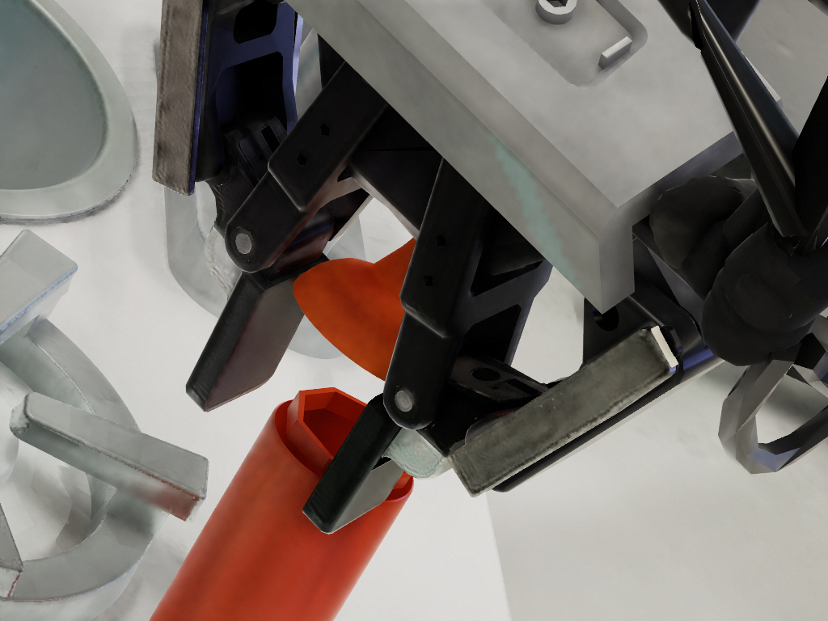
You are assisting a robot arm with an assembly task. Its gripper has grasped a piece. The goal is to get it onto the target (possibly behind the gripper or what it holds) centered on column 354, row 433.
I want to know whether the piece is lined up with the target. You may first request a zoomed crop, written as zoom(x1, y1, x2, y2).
zoom(60, 150, 450, 540)
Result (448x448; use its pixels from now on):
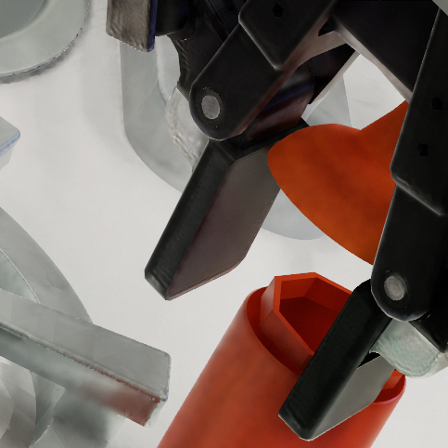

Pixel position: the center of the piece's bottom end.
(346, 213)

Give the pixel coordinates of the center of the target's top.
(338, 325)

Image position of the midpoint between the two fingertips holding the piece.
(255, 344)

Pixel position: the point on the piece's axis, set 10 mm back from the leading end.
(380, 172)

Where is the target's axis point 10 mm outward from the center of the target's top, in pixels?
(366, 286)

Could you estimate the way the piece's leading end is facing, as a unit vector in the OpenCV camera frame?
[-0.61, 0.73, 0.30]

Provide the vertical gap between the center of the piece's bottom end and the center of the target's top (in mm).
27 mm

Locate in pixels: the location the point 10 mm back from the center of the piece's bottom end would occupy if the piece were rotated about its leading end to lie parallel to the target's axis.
(374, 172)

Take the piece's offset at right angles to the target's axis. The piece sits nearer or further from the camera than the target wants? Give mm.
Nearer, 14 mm.

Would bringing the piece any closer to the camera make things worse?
Yes

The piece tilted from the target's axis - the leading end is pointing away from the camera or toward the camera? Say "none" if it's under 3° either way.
toward

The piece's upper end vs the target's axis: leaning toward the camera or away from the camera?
away

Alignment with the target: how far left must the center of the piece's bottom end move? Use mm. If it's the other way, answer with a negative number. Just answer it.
-10
